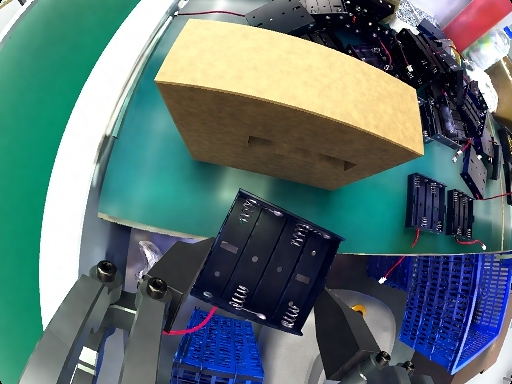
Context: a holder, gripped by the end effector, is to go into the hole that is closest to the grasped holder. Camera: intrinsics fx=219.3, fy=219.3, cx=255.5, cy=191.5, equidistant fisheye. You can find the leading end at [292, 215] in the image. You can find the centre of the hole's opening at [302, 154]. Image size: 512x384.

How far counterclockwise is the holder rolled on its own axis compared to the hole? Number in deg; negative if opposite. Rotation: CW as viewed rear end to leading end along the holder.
0
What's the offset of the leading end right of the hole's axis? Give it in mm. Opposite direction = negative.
-0.4
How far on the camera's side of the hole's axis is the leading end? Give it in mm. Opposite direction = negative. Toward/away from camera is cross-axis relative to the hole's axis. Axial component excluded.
-0.4
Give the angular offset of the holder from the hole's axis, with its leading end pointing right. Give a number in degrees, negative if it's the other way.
13
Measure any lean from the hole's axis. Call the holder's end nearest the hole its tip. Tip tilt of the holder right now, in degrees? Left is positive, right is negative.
-13°
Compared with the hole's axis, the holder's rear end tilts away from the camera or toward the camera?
Toward
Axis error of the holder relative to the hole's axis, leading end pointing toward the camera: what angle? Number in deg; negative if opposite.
-6
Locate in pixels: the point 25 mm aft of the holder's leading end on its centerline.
[273, 258]
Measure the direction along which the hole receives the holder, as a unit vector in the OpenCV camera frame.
[0.19, -0.97, 0.17]
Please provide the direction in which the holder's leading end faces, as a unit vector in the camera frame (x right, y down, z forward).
[0.42, -0.88, 0.22]
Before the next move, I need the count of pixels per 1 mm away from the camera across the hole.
0.7
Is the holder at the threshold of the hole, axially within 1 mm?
No
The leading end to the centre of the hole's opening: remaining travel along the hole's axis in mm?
34.7 mm
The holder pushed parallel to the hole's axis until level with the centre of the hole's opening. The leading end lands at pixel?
[302, 154]
